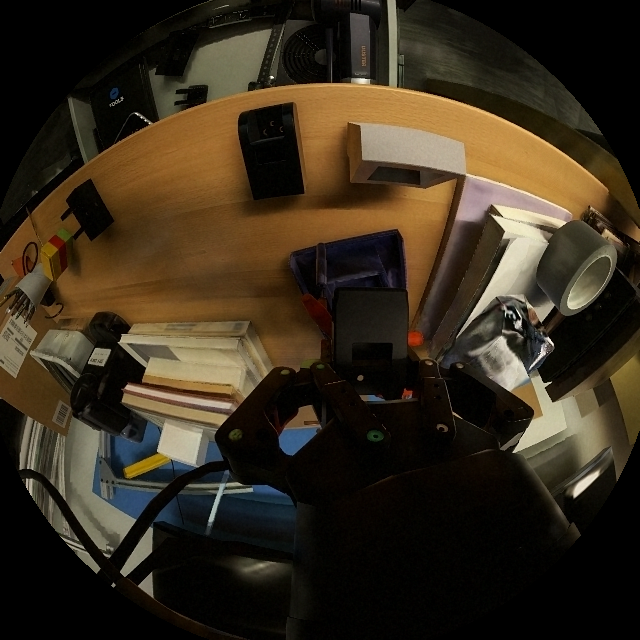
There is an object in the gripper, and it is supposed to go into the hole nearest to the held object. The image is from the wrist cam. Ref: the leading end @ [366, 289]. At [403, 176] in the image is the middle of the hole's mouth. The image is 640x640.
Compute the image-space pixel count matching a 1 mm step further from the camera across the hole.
0.3
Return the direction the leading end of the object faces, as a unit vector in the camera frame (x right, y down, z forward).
[0.00, -1.00, -0.04]
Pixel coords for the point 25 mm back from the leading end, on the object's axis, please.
[366, 327]
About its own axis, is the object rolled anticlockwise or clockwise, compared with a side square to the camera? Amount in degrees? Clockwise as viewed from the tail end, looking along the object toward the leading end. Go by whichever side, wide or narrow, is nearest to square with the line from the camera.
clockwise, 10 degrees
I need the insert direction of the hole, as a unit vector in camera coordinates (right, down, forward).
[-0.02, -0.93, -0.37]
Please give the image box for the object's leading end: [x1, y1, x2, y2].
[332, 286, 408, 292]
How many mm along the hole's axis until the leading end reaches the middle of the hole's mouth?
81.9 mm
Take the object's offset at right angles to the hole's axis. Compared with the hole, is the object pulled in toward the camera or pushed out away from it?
Pulled in
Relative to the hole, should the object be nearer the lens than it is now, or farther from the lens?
Farther
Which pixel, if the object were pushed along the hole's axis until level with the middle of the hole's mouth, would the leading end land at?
[366, 166]
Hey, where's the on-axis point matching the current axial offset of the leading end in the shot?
[401, 284]
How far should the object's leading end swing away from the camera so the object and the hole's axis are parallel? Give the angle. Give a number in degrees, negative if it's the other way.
-19
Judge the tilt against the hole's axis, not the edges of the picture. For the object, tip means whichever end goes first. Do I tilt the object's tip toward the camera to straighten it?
Yes.
